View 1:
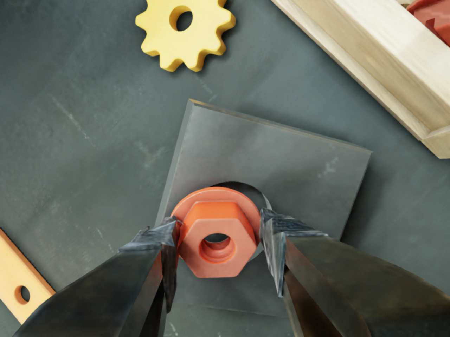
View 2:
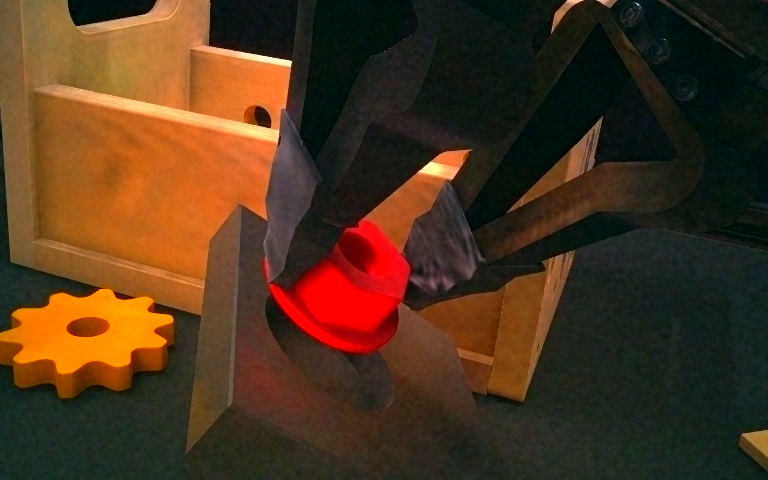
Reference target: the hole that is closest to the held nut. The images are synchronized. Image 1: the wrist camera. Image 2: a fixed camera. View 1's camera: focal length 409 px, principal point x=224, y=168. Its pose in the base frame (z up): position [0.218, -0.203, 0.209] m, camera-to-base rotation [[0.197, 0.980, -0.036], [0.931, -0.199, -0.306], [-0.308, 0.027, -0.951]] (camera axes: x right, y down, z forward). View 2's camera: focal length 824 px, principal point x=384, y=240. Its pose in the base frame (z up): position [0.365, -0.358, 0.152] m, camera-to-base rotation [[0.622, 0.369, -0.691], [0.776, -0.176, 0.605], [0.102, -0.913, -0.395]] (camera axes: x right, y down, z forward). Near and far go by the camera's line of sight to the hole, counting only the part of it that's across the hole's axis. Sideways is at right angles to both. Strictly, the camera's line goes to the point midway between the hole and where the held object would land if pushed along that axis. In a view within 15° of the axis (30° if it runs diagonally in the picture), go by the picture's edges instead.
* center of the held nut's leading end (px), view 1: x=215, y=227
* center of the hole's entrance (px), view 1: x=228, y=226
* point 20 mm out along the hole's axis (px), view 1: x=241, y=249
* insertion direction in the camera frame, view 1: [-0.21, -0.27, 0.94]
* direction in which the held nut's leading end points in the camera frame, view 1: [-0.06, -0.41, 0.91]
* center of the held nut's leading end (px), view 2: x=330, y=292
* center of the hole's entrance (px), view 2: x=332, y=347
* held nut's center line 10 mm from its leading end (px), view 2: x=354, y=263
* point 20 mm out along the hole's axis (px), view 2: x=386, y=287
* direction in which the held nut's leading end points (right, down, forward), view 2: [-0.56, 0.66, 0.49]
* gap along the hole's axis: 10.4 mm
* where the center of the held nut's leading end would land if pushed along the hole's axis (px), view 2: x=302, y=324
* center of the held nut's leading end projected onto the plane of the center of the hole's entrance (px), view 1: x=210, y=216
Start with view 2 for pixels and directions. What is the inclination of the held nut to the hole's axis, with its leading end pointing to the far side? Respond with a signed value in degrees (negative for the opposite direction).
11.4
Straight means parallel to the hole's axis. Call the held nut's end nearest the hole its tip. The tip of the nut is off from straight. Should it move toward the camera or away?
toward
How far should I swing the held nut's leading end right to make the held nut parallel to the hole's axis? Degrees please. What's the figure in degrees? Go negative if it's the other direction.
-0.8
